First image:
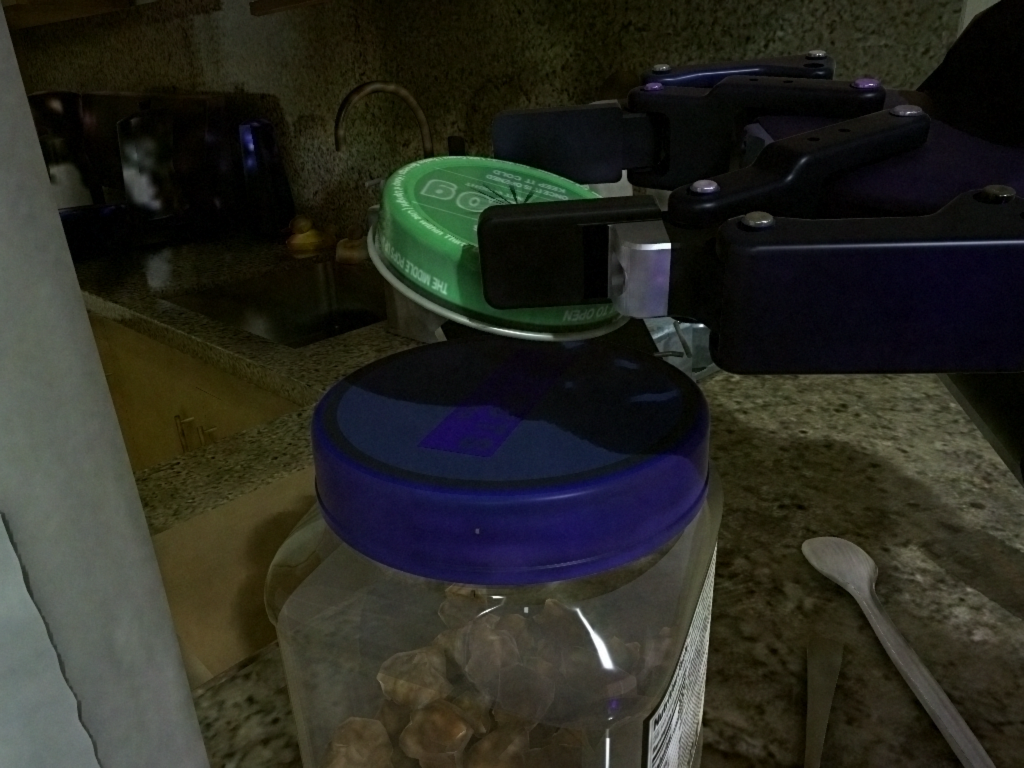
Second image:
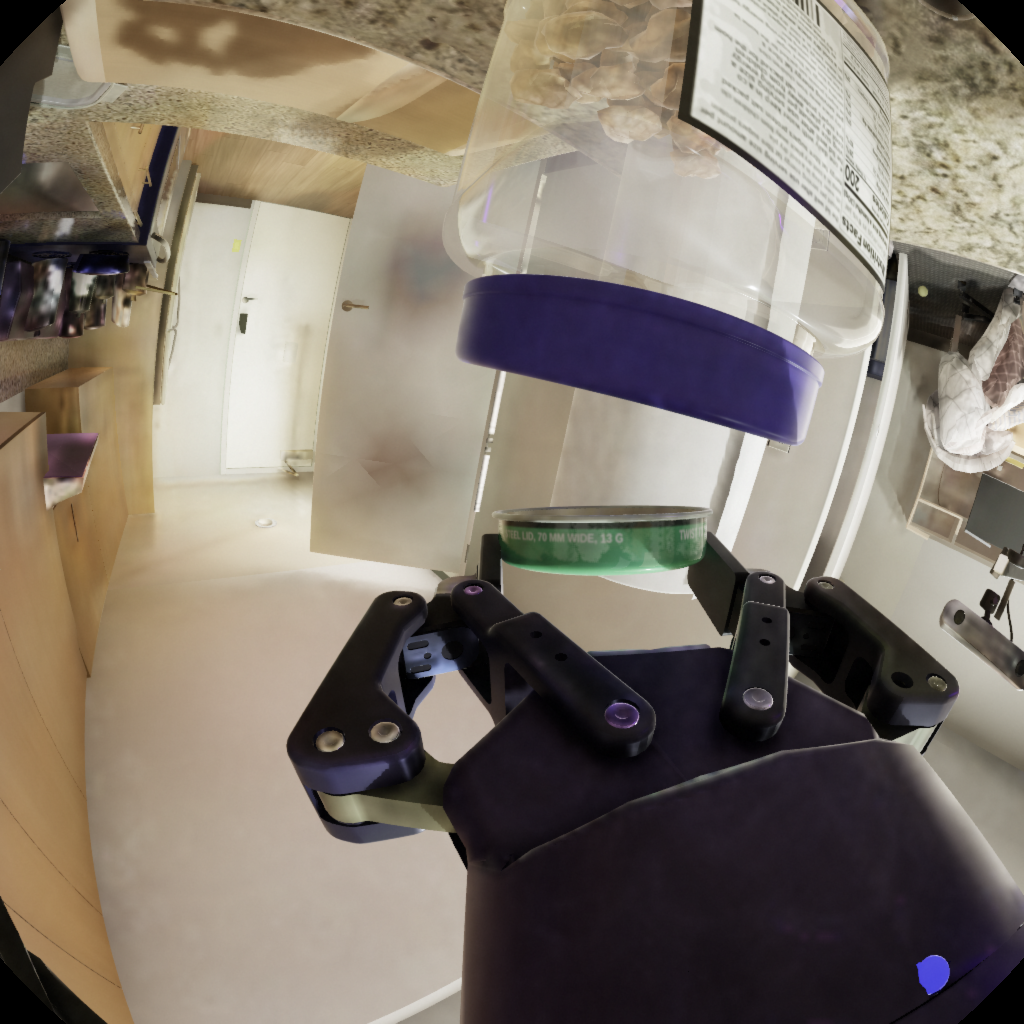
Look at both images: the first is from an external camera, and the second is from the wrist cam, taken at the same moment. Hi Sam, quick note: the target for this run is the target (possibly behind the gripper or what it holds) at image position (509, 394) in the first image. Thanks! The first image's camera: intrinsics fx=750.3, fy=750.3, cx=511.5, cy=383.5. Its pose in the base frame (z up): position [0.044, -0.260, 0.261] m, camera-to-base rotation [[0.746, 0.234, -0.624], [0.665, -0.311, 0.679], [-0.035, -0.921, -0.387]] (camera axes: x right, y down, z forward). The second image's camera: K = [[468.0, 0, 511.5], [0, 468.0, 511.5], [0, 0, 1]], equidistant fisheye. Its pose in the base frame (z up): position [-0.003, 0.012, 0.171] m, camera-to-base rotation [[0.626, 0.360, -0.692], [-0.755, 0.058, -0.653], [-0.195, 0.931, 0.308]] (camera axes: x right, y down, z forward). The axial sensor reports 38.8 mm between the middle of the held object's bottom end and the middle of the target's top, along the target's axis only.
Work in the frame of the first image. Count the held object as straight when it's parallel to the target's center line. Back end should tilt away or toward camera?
away
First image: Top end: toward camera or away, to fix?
away
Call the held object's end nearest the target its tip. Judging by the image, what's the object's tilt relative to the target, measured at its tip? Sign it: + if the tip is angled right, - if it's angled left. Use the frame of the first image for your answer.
-15.0°
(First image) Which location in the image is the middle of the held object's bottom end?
(505, 264)
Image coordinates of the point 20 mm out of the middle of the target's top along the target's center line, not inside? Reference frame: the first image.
(506, 329)
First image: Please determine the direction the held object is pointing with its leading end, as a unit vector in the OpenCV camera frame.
[-0.23, 0.79, 0.57]
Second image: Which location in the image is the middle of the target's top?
(629, 396)
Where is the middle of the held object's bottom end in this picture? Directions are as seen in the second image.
(602, 509)
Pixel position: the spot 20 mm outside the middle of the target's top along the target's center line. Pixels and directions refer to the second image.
(615, 455)
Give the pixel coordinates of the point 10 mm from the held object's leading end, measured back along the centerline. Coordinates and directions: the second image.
(602, 538)
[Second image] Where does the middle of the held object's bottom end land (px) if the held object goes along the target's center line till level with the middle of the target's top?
(630, 396)
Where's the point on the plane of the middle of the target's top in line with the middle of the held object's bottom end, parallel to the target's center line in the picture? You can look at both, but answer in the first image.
(510, 394)
